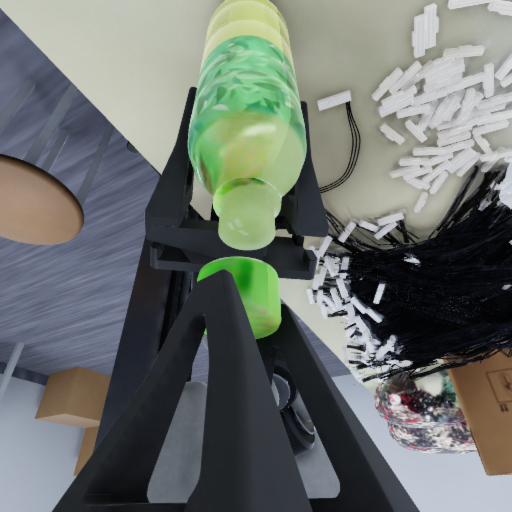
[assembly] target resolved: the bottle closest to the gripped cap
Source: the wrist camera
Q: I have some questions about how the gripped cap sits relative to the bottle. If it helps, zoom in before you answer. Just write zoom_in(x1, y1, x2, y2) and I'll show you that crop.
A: zoom_in(130, 170, 280, 320)
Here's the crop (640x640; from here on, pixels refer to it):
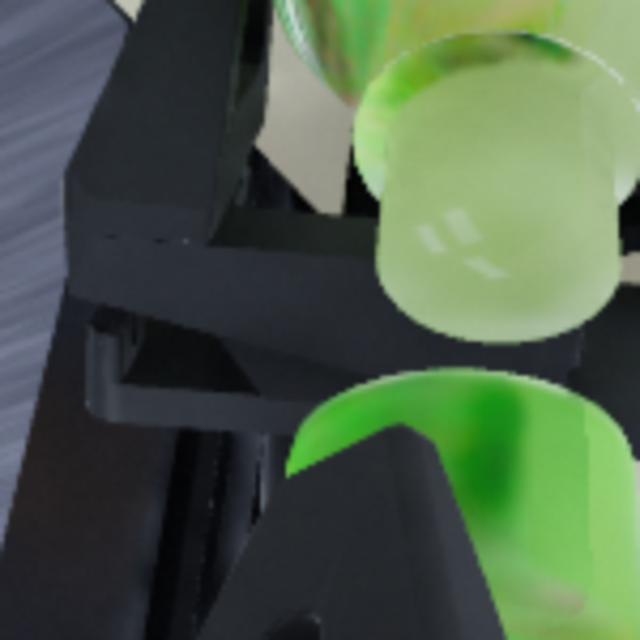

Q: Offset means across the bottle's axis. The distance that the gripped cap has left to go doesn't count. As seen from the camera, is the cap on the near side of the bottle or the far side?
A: near
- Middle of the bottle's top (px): (499, 269)
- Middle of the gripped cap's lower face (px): (462, 464)
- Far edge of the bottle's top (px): (496, 344)
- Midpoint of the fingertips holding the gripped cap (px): (489, 528)
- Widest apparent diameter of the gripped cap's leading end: 346 px
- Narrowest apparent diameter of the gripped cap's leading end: 178 px
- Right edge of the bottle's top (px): (622, 272)
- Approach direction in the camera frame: [-0.01, -0.80, 0.59]
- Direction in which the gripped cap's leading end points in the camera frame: [-0.01, -0.82, 0.57]
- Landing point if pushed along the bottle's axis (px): (468, 248)
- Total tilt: 2°
